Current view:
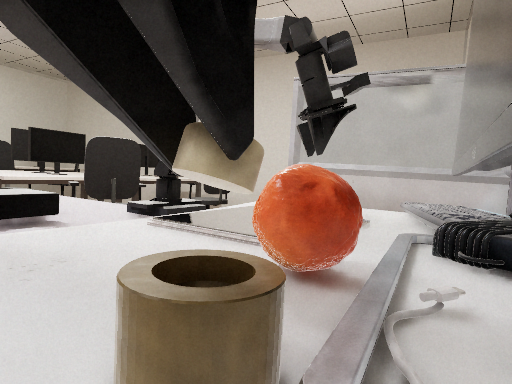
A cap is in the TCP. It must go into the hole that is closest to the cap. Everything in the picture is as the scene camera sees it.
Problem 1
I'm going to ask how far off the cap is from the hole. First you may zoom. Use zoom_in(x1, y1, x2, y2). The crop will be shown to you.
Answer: zoom_in(80, 140, 280, 340)
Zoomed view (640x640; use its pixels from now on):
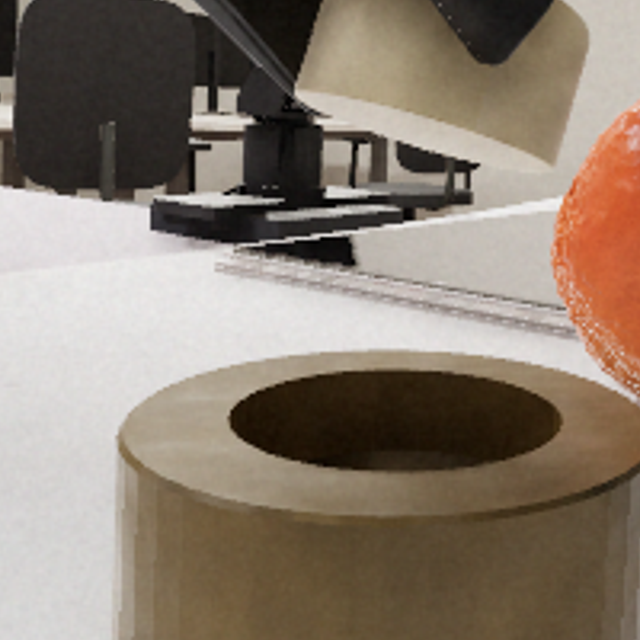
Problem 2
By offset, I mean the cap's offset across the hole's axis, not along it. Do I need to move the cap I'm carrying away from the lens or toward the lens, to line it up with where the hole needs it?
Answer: I need to move it toward the lens.
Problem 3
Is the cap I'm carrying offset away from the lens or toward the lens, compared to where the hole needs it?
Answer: It's offset away from the lens.
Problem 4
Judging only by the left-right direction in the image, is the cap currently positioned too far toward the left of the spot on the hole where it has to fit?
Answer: No
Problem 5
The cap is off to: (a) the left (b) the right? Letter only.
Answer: b
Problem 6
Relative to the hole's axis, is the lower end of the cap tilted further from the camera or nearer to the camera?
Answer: Nearer
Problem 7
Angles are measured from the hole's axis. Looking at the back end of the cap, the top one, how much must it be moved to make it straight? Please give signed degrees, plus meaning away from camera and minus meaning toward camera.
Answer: -9°
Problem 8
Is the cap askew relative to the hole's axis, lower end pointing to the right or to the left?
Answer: Left
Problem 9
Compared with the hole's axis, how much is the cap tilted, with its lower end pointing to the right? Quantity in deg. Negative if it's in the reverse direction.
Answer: -14
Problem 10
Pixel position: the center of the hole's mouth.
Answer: (399, 412)
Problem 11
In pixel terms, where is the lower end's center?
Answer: (425, 135)
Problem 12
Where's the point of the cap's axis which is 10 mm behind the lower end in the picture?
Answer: (450, 51)
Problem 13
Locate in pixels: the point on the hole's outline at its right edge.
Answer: (561, 414)
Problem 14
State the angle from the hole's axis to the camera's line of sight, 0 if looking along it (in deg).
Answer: 73 degrees
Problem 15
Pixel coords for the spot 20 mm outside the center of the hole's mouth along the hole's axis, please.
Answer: (408, 226)
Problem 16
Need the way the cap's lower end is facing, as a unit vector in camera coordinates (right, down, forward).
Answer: [-0.27, 0.96, -0.12]
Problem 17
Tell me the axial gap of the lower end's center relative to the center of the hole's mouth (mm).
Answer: 29.5 mm
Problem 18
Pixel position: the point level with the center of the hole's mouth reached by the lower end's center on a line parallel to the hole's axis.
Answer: (413, 393)
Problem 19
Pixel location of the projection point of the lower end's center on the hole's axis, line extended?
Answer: (412, 137)
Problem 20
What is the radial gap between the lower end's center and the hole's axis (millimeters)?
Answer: 7.1 mm
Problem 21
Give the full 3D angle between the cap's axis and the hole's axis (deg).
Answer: 16 degrees
